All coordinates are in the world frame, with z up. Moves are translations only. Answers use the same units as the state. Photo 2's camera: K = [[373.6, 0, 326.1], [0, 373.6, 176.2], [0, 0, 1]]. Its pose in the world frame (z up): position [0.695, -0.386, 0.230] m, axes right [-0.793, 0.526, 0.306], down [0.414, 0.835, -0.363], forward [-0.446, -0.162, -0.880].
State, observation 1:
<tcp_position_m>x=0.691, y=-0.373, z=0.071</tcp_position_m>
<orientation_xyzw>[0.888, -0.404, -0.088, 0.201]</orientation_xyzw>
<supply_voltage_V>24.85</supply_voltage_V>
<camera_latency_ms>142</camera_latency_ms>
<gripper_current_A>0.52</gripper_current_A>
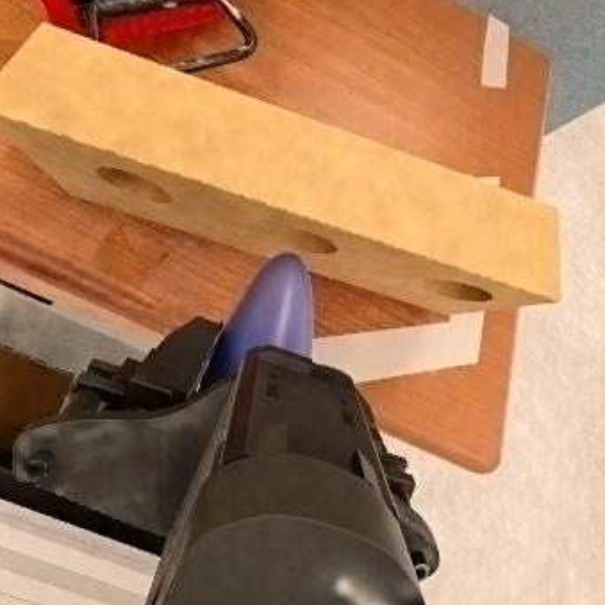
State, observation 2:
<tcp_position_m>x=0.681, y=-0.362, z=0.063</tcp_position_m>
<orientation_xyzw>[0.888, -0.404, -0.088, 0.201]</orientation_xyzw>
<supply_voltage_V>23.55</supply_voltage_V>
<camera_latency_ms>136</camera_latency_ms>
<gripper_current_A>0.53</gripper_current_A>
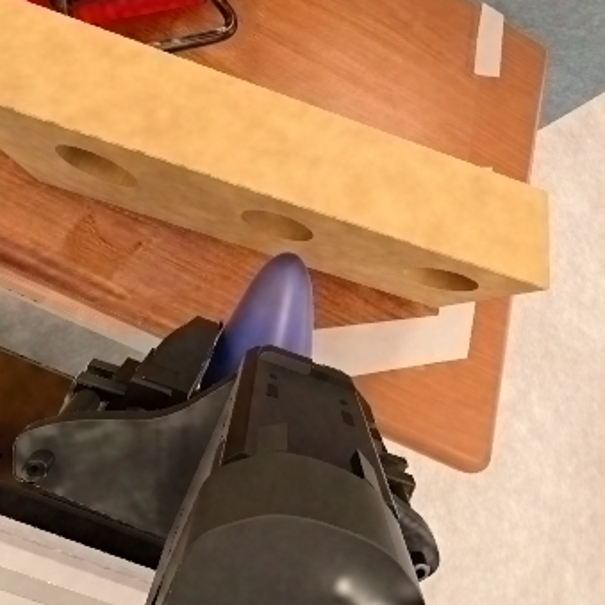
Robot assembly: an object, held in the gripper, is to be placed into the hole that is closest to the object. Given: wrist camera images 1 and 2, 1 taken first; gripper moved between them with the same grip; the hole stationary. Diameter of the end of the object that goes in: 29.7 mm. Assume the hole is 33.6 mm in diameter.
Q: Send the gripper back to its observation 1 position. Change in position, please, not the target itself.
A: x=0.010, y=-0.011, z=0.008
